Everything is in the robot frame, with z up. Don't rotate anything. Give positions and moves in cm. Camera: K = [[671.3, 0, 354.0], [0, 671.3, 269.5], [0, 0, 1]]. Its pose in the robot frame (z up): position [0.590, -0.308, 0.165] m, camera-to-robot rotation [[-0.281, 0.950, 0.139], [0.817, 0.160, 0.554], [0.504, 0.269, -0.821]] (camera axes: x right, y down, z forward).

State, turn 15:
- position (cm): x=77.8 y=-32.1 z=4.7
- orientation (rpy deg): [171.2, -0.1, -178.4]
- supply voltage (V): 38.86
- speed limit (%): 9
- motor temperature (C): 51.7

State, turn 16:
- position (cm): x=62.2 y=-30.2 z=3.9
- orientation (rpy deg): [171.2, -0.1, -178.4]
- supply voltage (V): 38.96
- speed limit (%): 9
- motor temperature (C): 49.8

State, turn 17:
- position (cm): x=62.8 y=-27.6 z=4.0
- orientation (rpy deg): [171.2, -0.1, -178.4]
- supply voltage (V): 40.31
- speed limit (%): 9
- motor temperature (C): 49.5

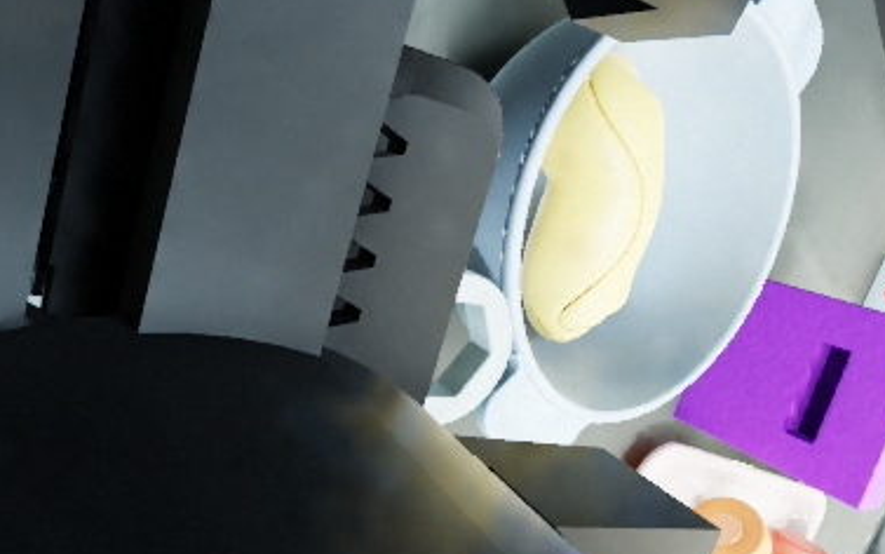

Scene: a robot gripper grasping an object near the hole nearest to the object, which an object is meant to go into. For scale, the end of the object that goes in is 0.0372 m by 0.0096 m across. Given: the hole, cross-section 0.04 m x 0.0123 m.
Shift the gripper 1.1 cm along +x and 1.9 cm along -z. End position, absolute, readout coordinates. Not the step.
x=63.9 y=-27.6 z=2.1
